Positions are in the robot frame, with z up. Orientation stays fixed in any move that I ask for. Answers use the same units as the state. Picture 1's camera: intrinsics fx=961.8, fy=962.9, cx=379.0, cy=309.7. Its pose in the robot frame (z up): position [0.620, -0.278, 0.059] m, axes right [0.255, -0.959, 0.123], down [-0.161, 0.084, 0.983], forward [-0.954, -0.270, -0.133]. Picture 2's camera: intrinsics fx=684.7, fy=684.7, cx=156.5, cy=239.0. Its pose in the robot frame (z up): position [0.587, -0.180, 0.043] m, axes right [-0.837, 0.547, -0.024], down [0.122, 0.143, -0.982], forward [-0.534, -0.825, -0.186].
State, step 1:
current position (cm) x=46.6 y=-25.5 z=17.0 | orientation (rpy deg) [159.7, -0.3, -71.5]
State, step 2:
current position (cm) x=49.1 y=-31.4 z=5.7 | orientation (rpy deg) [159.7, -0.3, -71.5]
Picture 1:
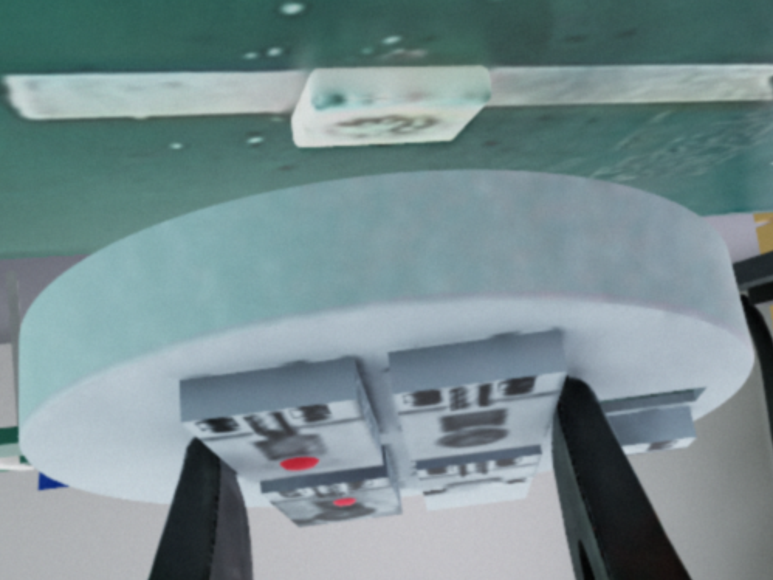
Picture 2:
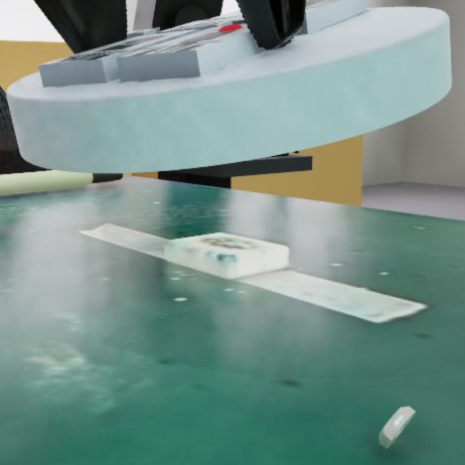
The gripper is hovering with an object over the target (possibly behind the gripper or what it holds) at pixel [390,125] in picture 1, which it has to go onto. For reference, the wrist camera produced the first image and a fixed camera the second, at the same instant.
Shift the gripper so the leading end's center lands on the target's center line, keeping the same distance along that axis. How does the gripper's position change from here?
x=-0.6 y=-0.7 z=0.0
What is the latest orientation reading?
[159.7, -0.3, -71.5]
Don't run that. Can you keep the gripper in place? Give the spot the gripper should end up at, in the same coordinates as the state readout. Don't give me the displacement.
x=49.1 y=-31.4 z=5.7
